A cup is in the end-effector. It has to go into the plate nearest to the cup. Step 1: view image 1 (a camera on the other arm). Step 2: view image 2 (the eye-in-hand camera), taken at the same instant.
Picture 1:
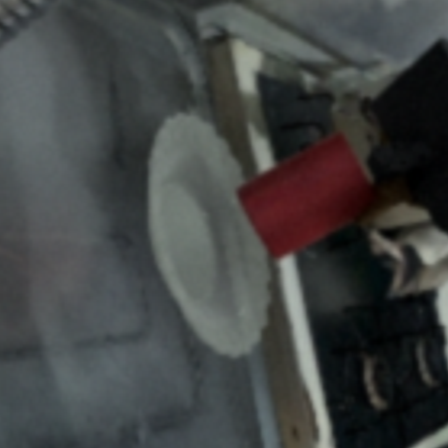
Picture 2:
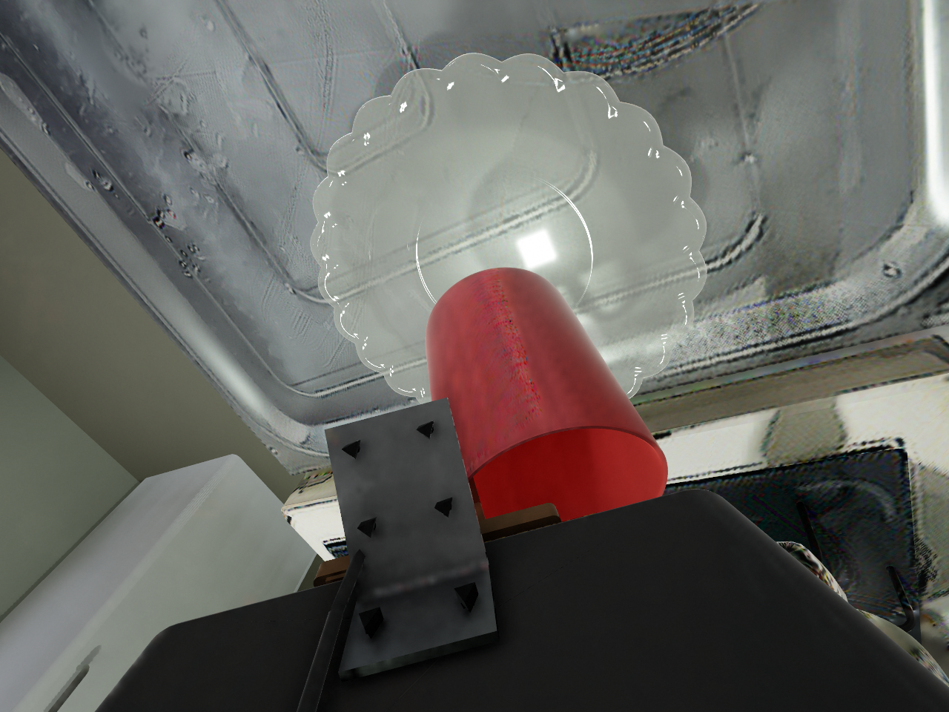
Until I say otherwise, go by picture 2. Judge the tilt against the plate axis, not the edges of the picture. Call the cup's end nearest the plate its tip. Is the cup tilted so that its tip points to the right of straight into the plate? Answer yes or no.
no
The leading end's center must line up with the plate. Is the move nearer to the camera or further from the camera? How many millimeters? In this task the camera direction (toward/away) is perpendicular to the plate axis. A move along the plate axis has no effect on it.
nearer, 7 mm
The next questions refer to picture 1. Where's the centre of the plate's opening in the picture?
(215, 235)
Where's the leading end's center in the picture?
(256, 224)
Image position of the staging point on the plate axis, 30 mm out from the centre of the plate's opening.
(246, 228)
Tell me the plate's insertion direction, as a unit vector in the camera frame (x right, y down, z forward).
[-0.96, 0.20, 0.18]
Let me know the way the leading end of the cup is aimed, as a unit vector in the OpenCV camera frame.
[-0.87, 0.48, -0.05]
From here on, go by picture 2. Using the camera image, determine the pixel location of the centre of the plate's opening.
(494, 283)
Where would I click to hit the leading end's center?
(497, 330)
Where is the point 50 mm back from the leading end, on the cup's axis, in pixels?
(521, 395)
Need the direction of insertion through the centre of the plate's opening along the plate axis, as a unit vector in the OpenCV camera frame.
[0.20, -0.55, 0.81]
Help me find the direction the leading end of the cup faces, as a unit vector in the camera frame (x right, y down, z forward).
[-0.17, -0.60, 0.78]
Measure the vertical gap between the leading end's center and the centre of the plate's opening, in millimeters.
34 mm
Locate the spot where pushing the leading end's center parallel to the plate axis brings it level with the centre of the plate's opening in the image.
(507, 299)
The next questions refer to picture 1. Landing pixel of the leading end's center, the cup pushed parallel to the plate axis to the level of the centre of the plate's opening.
(220, 232)
